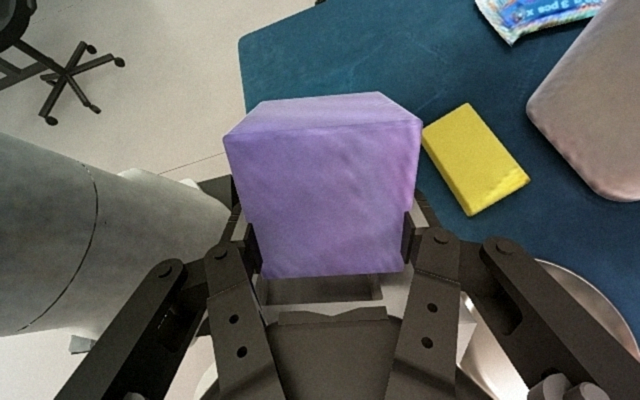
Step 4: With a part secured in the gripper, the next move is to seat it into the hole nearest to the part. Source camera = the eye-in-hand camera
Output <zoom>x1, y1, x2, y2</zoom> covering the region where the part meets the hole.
<zoom>130, 0, 500, 370</zoom>
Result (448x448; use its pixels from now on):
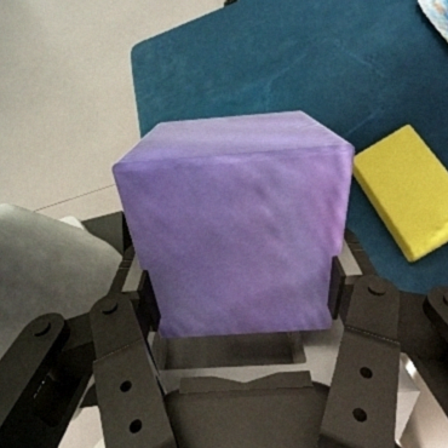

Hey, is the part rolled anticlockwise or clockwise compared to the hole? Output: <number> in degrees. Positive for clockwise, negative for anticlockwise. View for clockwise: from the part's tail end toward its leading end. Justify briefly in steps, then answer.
Across its leading end, its midline runs from [173, 285] to [310, 276]
Matched to the hole, that would run from [172, 285] to [310, 275]
So it's rolled about 1° clockwise
Answer: 1

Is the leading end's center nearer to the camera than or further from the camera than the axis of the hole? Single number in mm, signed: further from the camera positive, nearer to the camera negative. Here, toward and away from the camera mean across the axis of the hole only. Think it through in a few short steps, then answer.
Leading end at [241, 280], hole at [225, 309]
Gap along the axis ≈ 19.4 mm
Pushed straight in, it lands at [242, 309]
Its miss has a component of 1.0 px nearer to the camera
Scale that way ≈ 1.29 px/mm
Offset = 1.0 / 1.29 = 0.8 mm
Answer: -0.8

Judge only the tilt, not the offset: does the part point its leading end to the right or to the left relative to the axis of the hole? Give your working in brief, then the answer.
Leading end at [241, 280]
50 mm back along its center line: [234, 186]
If it were straight, that would be at [237, 185]
The difference has a component of 3.2 px to the left
At about 2.38 px/mm, that's 3.2 / 2.38 = 1.3 mm
Its tail end leans asin(1.3 / 50) = 1° that way, so its leading end points to the right
Answer: right

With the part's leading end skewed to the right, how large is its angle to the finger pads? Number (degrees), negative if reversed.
-1
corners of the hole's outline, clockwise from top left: [170, 273], [280, 267], [307, 363], [144, 371]
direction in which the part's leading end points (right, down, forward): [0.08, 0.85, 0.52]
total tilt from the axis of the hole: 2 degrees
